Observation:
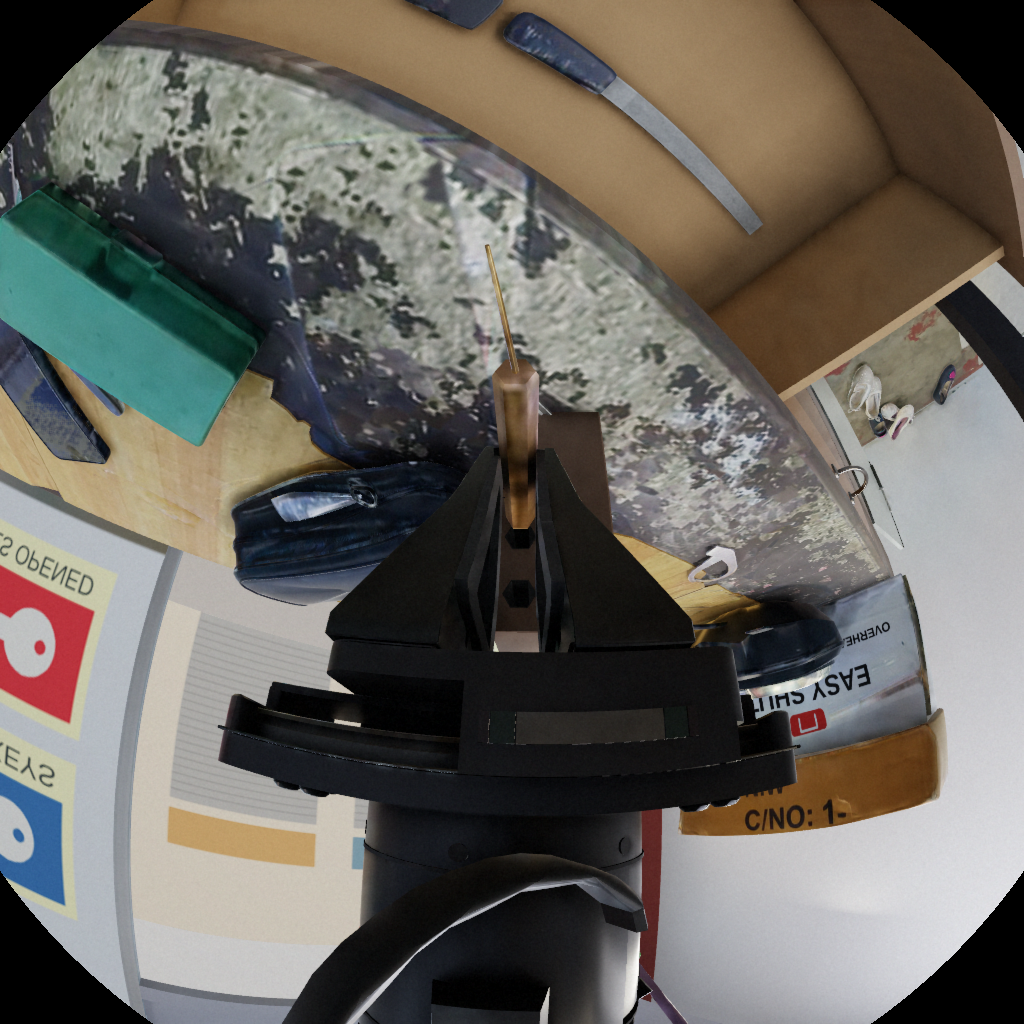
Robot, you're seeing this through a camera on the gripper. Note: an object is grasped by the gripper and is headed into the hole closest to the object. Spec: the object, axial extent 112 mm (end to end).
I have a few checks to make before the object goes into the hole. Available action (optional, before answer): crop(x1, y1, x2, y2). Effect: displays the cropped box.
crop(460, 450, 590, 580)
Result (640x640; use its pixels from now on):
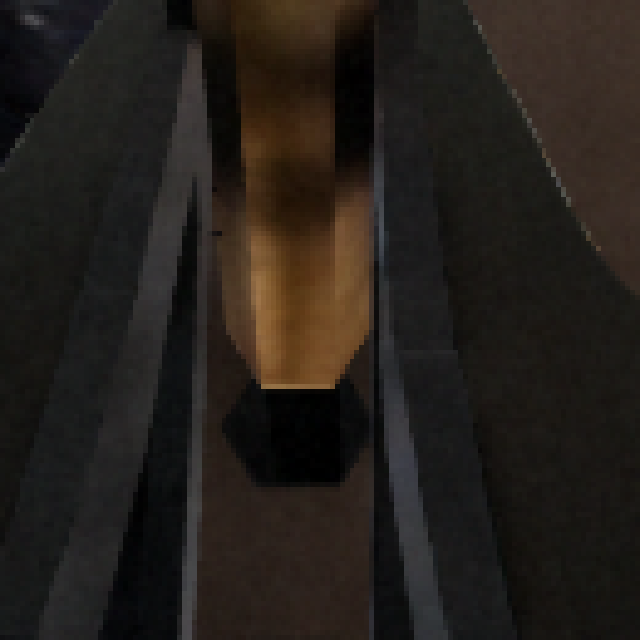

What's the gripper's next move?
Tilt the object's tail end 4.6° farther from the camera, pivoting on its leading end. Move the object 0.24 cm closer to the camera. Then slide it straight in.

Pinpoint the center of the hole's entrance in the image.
(299,426)

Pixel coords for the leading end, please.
(298,338)

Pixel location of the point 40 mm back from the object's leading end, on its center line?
(284,54)

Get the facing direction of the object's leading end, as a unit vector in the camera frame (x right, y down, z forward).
[0.04, 0.45, 0.89]

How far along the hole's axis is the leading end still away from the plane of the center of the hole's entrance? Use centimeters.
0.99 cm

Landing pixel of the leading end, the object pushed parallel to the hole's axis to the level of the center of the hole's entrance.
(303,400)
